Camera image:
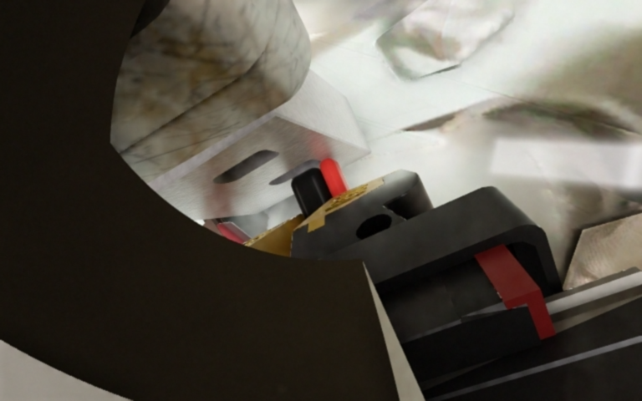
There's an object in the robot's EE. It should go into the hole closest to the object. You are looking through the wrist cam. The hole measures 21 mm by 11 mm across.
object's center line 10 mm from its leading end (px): (322, 191)
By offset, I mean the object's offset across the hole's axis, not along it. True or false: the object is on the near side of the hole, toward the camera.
False
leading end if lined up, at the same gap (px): (294, 173)
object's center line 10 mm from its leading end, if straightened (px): (322, 191)
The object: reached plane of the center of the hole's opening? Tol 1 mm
yes
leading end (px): (312, 168)
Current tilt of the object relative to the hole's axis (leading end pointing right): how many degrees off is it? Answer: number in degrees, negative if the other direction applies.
0
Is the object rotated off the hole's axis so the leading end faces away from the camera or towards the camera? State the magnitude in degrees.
1° away
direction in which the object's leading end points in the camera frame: [-0.39, -0.91, 0.16]
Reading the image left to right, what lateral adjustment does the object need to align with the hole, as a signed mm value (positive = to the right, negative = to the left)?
-7.0 mm
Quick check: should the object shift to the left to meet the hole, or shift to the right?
It should shift to the left.
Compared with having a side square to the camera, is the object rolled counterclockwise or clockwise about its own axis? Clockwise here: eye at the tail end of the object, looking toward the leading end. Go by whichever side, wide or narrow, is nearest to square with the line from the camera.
counterclockwise
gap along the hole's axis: 0.01 cm
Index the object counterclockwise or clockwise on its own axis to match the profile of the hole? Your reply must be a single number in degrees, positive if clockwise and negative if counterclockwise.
-4
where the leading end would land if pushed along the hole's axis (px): (311, 167)
